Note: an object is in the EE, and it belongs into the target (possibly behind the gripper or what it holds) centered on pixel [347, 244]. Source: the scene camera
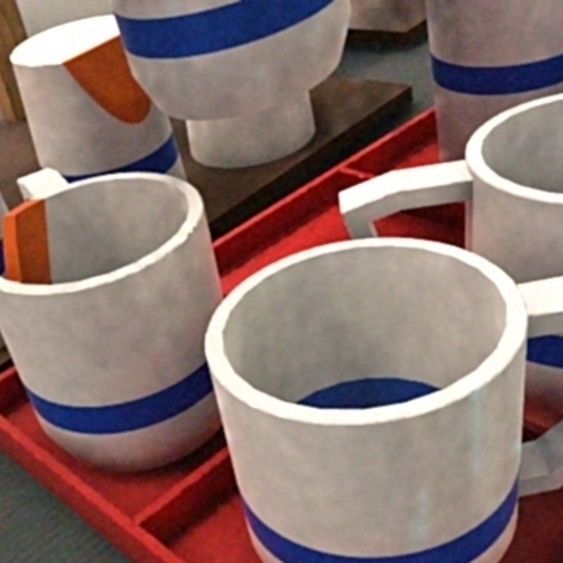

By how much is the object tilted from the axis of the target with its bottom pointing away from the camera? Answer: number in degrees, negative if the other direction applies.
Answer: +1
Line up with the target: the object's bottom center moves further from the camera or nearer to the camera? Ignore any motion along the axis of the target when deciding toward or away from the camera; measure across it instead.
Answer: further
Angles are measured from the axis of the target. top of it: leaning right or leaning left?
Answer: left
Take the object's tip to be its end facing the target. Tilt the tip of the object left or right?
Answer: Left
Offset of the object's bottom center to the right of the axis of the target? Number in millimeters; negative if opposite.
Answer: -21
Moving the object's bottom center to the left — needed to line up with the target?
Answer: no
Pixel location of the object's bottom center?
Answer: (247, 77)
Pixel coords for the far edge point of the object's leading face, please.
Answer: (246, 44)
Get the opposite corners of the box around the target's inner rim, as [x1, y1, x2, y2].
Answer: [180, 170, 527, 346]
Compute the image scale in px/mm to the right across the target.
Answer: 3.3
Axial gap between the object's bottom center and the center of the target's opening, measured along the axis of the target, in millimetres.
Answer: 61 mm
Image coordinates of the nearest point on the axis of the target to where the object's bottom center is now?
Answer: (326, 43)
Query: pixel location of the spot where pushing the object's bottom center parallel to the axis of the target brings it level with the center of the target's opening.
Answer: (280, 279)
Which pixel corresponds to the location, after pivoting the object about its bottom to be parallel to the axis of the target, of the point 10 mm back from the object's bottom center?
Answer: (240, 37)
